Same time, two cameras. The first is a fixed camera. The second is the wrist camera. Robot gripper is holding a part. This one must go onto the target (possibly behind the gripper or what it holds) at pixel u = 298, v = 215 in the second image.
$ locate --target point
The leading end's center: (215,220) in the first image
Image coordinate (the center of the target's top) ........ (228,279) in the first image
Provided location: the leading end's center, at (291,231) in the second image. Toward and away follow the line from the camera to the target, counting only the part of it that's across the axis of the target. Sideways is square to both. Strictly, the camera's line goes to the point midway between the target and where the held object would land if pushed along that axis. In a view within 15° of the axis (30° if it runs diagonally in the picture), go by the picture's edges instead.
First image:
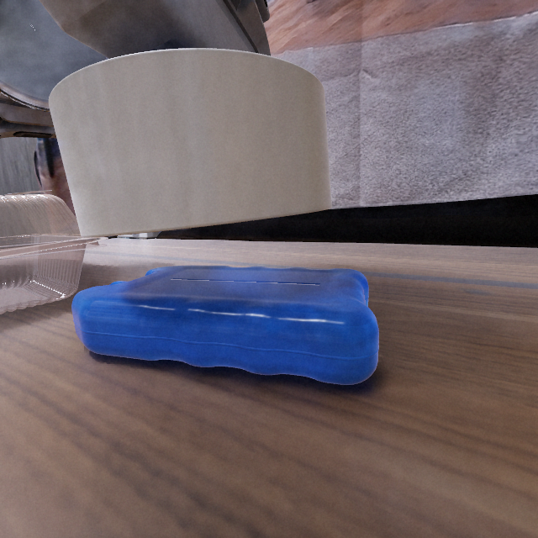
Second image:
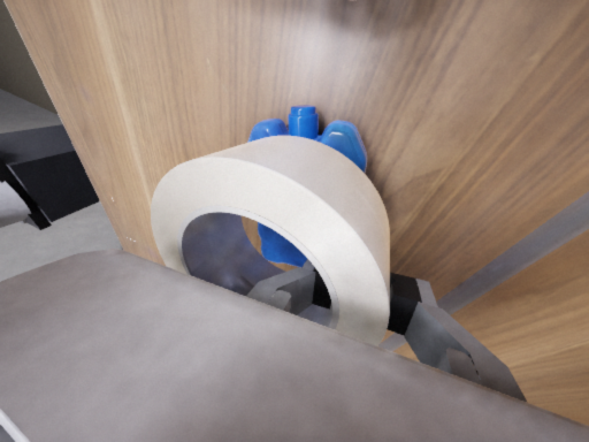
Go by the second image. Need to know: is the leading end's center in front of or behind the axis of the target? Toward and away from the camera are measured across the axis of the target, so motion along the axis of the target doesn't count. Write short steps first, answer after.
The second image: leading end at (291,231), target at (298,215)
The first image: leading end at (215,220), target at (228,279)
Let g be the gap along the axis, d the offset away from the second image's camera, and s the offset to the right in the second image
s ≈ 1.7 mm
In the second image it looks 10.8 mm out along the axis: 0.62 g + 0.78 d - 0.01 s = 10.8
In the first image it looks 30.3 mm out along the axis: 0.97 g - 0.17 d + 0.14 s = 30.3
Solving: g = 29.3 mm, d = -9.5 mm
Final answer: in front
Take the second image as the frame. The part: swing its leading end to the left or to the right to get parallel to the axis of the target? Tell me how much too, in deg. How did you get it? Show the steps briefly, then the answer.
Leading end at (291,231)
30 mm back along its center line: (269,260)
If it were straight, that would be at (271,263)
The difference has a component of 3.5 px to the left
At about 1.87 px/mm, that's 3.5 / 1.87 = 1.9 mm
Its tail end leans asin(1.9 / 30) = 4° that way, so its leading end points to the right
Final answer: 4° left
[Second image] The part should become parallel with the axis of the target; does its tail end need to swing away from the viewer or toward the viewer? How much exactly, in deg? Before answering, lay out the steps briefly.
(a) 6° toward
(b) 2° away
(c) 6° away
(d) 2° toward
If it were straight, the part would be seen about 43° from end-on
It's seen about 41° from end-on
Its tail end leans 43 - 41 = 2° toward the viewer, so its leading end points away from the viewer
Final answer: b
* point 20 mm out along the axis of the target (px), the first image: (225,239)
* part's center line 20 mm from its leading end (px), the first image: (209,179)
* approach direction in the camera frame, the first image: [0.03, 0.98, 0.19]
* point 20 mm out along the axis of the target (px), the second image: (288,230)
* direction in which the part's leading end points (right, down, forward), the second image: [0.38, -0.48, 0.79]
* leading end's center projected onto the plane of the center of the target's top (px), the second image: (304,208)
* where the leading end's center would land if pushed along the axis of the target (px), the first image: (218,276)
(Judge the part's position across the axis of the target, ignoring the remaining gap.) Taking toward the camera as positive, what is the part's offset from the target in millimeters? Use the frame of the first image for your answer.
-8.4 mm
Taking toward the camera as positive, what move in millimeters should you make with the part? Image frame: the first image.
8.4 mm
